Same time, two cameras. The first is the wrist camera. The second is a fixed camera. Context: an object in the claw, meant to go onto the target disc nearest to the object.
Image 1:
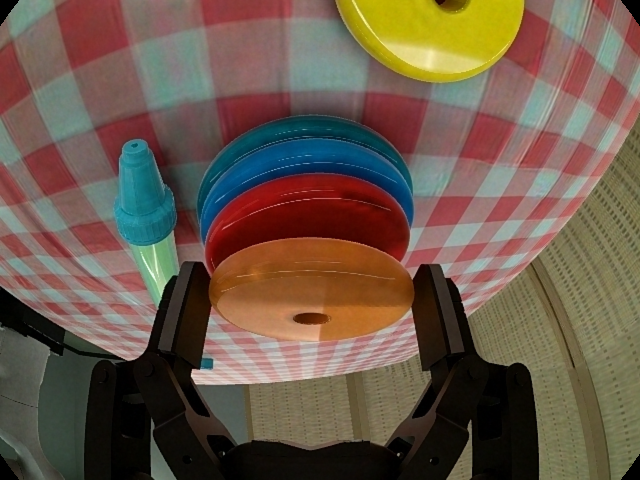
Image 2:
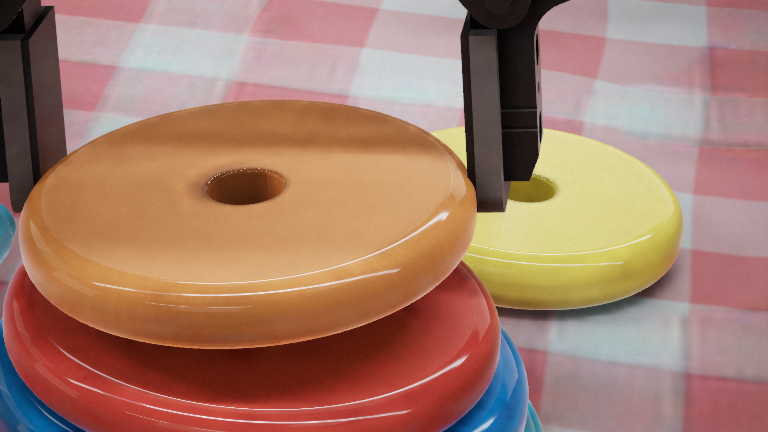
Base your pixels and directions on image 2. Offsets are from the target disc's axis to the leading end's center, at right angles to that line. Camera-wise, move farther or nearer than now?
Farther

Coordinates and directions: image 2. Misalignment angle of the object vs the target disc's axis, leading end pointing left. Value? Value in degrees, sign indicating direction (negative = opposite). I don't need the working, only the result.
-7.6

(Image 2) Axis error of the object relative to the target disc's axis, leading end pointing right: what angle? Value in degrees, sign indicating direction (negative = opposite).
+7.6

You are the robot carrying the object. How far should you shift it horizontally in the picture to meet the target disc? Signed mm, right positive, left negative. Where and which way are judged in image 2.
+1.3 mm

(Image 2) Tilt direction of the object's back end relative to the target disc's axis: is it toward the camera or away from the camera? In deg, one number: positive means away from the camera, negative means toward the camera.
+0.4

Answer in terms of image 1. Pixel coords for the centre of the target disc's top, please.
[311, 269]

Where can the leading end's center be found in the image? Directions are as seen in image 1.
[311, 291]

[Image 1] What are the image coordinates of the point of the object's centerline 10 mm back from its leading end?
[311, 312]

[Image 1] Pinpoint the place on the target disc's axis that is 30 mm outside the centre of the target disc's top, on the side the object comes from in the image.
[320, 331]

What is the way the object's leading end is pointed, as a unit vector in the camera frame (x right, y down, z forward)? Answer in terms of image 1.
[-0.01, -0.81, 0.59]

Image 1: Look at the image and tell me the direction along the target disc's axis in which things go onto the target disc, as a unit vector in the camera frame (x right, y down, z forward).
[-0.14, -0.79, 0.59]

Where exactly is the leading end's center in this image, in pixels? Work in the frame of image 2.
[250, 246]

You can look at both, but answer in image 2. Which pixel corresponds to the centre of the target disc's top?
[254, 293]

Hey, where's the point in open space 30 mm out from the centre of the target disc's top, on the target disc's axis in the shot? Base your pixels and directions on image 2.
[263, 155]

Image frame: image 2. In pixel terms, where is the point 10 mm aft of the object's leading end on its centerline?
[246, 199]

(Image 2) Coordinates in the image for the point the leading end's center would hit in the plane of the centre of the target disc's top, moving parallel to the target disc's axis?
[247, 295]

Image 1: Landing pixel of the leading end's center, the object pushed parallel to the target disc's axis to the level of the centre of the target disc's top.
[308, 270]

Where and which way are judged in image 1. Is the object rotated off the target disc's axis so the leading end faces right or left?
right

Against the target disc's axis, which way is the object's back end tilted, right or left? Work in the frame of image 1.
left
